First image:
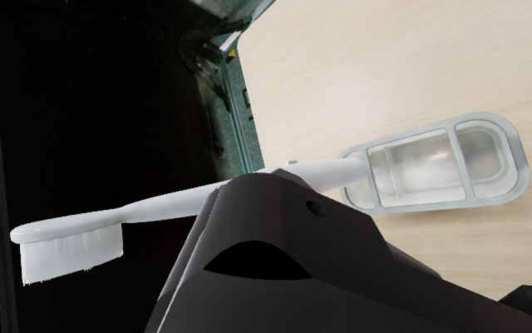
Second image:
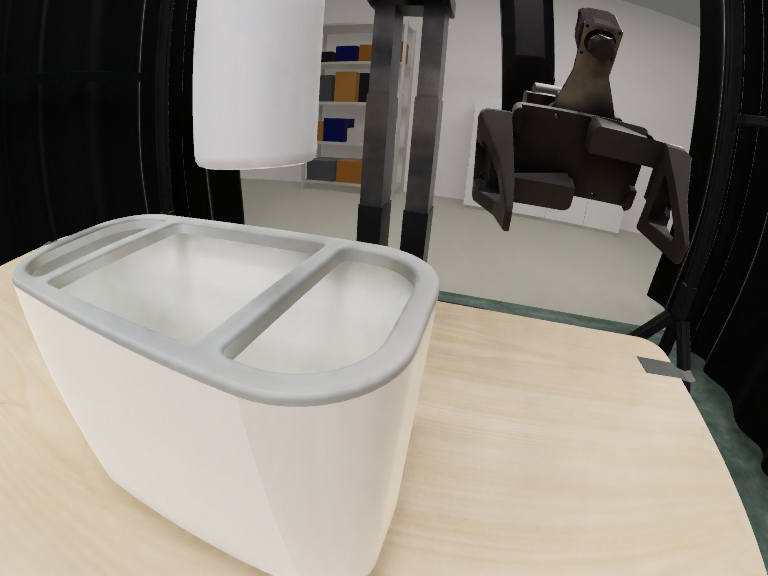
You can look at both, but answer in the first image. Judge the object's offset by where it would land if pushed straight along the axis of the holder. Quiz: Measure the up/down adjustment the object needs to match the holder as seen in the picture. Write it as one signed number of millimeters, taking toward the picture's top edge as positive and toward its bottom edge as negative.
-11.2 mm

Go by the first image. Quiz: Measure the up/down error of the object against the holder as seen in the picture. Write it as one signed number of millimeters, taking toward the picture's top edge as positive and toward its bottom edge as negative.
+11.2 mm

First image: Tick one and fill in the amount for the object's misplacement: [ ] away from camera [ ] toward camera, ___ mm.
Toward camera, 16.9 mm

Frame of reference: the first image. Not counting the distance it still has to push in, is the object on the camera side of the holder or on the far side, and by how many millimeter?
On the camera side, 16.9 mm.
